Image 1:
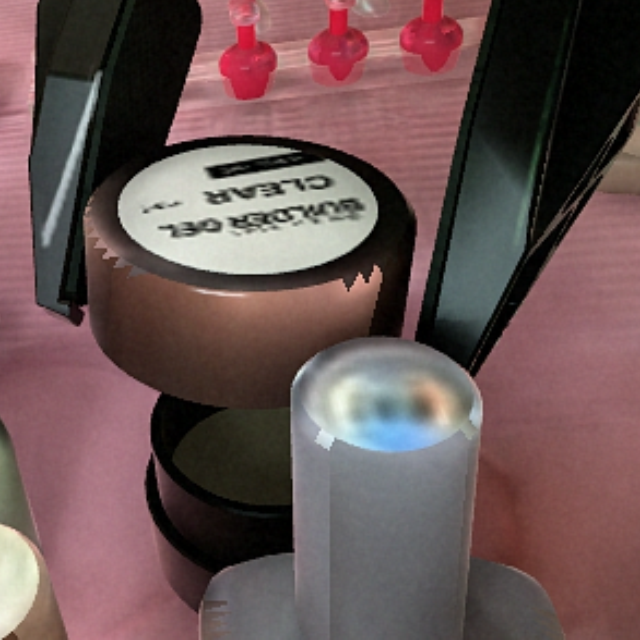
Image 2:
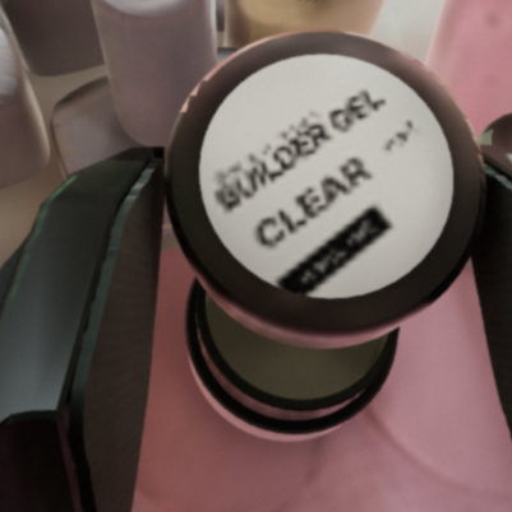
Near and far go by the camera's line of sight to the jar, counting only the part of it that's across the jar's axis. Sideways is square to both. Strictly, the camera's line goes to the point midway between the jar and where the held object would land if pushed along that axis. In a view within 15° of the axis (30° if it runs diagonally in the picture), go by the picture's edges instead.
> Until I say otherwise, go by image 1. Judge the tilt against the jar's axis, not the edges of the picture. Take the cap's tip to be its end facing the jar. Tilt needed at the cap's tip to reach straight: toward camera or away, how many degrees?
Away, 5°
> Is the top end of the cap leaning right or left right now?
Right
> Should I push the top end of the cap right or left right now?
Left
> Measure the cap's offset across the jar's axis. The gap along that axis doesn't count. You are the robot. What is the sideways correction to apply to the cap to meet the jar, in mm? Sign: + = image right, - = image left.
+2.1 mm
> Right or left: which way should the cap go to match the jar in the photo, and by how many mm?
Right, 2.1 mm
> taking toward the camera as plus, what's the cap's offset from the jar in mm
+6.2 mm
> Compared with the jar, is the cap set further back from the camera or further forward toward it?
Further forward
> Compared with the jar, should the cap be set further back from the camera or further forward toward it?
Further back
